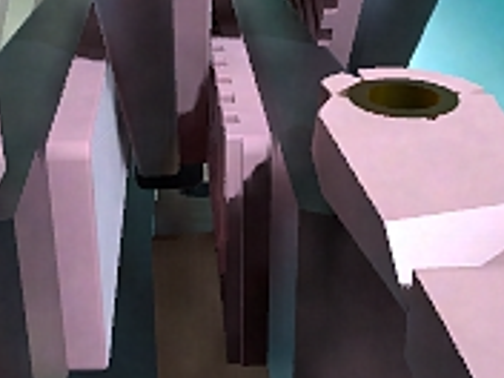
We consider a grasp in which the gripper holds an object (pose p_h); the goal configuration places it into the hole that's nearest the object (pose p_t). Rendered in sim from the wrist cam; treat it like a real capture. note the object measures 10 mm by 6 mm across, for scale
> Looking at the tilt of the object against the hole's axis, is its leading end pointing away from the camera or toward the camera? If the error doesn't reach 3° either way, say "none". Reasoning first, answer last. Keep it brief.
If it were straight, the object would be seen about 79° from end-on
It's seen about 71° from end-on
Its tail end leans 79 - 71 = 8° toward the camera, so its leading end points away from the camera
Final answer: away

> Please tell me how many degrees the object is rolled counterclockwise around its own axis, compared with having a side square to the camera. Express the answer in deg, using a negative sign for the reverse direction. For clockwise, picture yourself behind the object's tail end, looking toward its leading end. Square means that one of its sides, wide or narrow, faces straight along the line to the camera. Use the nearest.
6
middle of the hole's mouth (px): (233, 187)
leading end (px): (169, 186)
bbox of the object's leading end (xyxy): [134, 178, 204, 194]
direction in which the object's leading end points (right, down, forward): [0.03, 0.97, 0.25]

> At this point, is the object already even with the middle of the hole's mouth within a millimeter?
yes
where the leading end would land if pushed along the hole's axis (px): (169, 190)
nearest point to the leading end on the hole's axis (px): (233, 183)
